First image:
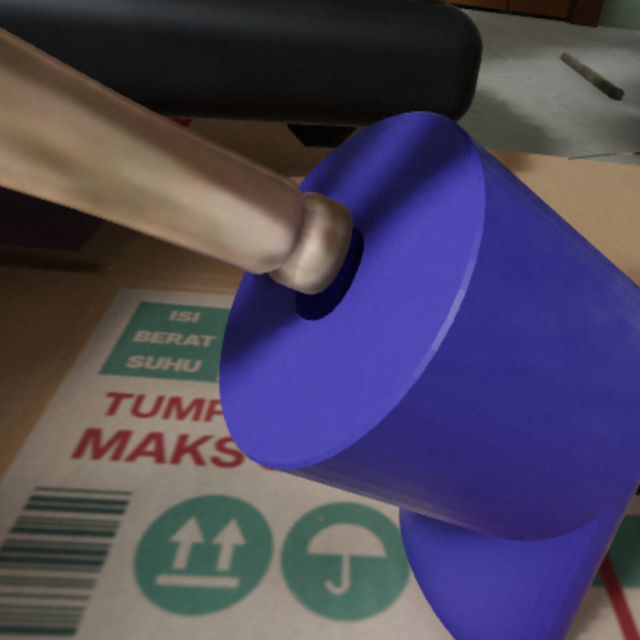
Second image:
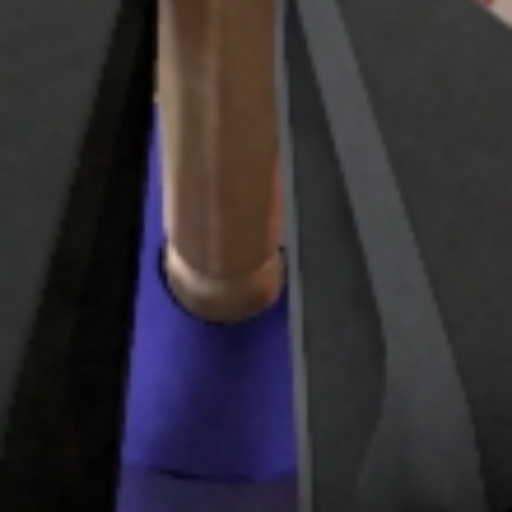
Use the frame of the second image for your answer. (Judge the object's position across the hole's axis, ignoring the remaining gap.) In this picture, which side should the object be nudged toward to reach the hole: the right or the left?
It should be nudged toward the left.
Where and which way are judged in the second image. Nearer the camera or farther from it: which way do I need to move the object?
Farther from it.
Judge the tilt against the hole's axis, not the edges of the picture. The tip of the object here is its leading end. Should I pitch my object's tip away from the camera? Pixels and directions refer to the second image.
Yes.
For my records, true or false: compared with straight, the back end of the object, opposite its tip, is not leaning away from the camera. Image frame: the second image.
False
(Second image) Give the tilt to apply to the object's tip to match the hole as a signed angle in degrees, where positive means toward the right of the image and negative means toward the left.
-7°
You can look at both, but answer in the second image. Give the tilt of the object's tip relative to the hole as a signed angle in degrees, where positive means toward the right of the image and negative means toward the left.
+7°
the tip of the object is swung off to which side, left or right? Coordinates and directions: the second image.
right
